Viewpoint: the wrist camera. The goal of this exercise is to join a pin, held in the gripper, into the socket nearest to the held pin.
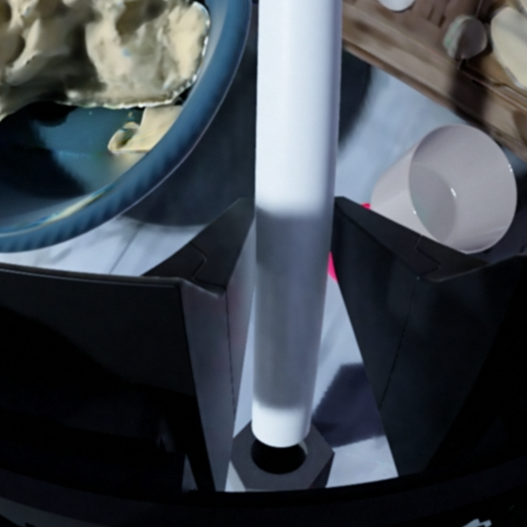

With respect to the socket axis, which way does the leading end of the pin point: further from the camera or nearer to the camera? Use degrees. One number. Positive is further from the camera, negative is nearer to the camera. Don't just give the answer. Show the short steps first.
Leading end at [280, 426]
50 mm back along its center line: [288, 318]
If it were straight, that would be at [284, 329]
The difference has a component of 11.2 px further from the camera
At about 2.27 px/mm, that's 11.2 / 2.27 = 4.9 mm
Its back end leans asin(4.9 / 50) = 6° that way, so its leading end points nearer to the camera
Answer: -6
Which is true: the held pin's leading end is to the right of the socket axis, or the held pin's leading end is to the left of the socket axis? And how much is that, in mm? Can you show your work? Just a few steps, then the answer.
Leading end at [280, 426], socket at [278, 451]
Gap along the axis ≈ 29.4 mm
Pushed straight in, it lands at [279, 463]
Its miss has a component of 0.8 px to the right
Scale that way ≈ 2.49 px/mm
Offset = 0.8 / 2.49 = 0.3 mm
Answer: right, 0.3 mm
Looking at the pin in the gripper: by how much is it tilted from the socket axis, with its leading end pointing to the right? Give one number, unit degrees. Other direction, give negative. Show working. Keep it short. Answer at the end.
Leading end at [280, 426]
50 mm back along its center line: [288, 318]
If it were straight, that would be at [284, 329]
The difference has a component of 3.9 px to the right
At about 3.55 px/mm, that's 3.9 / 3.55 = 1.1 mm
Its back end leans asin(1.1 / 50) = 1° that way, so its leading end points to the left
Answer: -1
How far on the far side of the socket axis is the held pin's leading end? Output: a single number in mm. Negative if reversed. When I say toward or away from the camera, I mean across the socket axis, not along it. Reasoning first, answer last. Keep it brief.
Leading end at [280, 426], socket at [278, 451]
Gap along the axis ≈ 29.4 mm
Pushed straight in, it lands at [279, 463]
Its miss has a component of 11.7 px nearer to the camera
Scale that way ≈ 1.94 px/mm
Offset = 11.7 / 1.94 = 6.0 mm
Answer: -6.0
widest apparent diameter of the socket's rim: 57 px
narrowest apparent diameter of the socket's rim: 44 px
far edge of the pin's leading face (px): [281, 407]
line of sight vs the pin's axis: 39°
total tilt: 6°
